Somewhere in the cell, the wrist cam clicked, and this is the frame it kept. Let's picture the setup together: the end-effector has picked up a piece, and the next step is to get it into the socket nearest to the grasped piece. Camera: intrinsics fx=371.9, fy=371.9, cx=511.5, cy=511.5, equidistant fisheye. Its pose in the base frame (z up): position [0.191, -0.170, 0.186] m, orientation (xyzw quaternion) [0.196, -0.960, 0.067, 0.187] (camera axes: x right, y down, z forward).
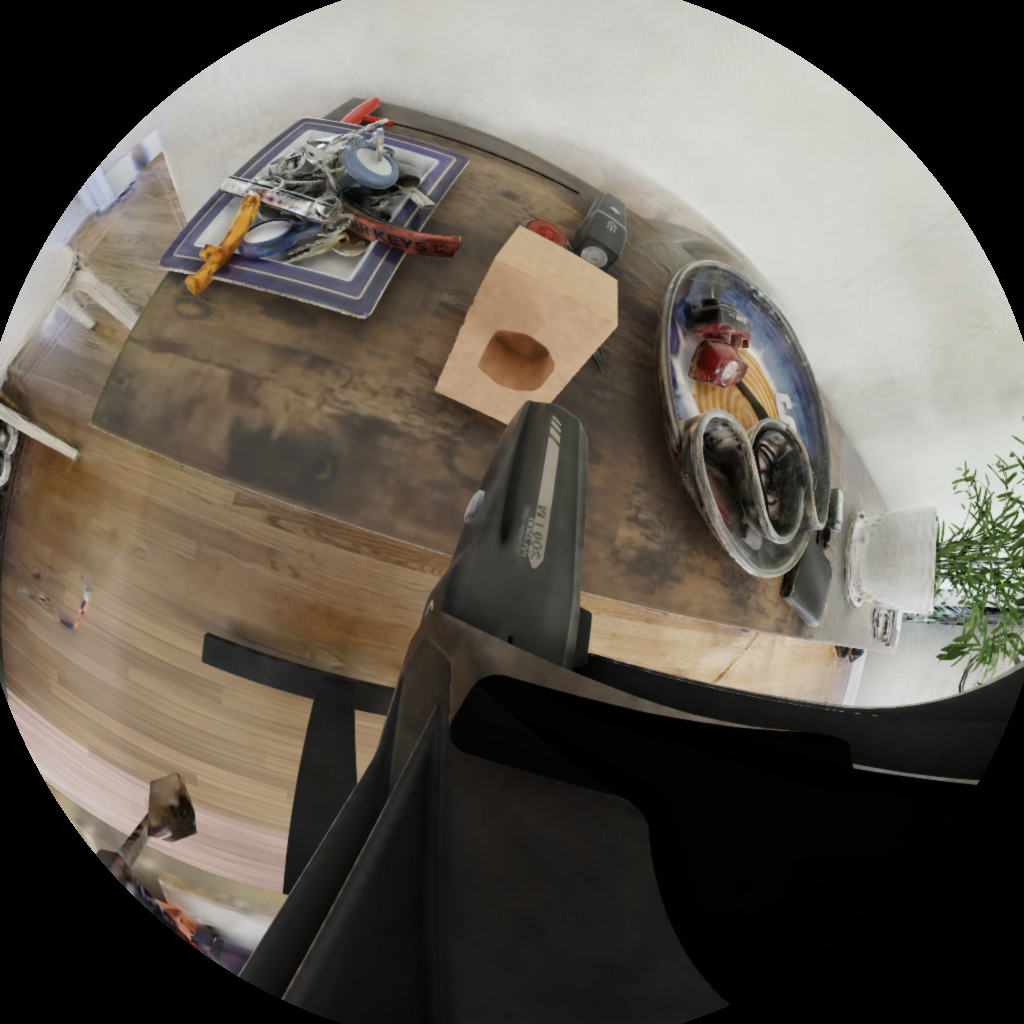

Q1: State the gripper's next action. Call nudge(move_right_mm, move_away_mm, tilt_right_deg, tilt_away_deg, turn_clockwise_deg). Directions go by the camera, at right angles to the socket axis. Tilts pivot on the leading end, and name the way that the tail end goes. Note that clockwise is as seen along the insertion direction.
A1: nudge(-17.3, 5.0, 0, 6, 0)
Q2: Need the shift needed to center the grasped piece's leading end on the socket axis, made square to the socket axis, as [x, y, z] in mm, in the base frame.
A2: [14.7, 3.3, -9.9]
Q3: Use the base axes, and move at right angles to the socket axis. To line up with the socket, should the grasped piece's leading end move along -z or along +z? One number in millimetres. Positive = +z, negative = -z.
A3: -10
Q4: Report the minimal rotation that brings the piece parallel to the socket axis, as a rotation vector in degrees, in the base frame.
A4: [-6, -1, 2]
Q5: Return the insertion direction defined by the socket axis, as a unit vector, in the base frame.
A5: [0.00, -0.95, -0.31]
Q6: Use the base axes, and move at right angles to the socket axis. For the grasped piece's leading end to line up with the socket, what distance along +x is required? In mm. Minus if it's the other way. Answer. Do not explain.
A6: 15
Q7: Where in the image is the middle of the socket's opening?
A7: (514, 362)
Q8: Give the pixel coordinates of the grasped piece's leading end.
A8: (543, 431)
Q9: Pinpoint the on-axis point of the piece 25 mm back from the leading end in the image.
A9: (531, 486)
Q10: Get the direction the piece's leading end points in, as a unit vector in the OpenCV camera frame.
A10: [0.19, -0.80, 0.57]
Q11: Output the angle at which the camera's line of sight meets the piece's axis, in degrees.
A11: 42
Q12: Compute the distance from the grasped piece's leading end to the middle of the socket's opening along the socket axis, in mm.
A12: 38
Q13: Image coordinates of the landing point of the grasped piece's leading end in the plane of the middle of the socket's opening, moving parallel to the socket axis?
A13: (558, 364)
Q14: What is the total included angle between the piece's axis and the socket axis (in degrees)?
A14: 6
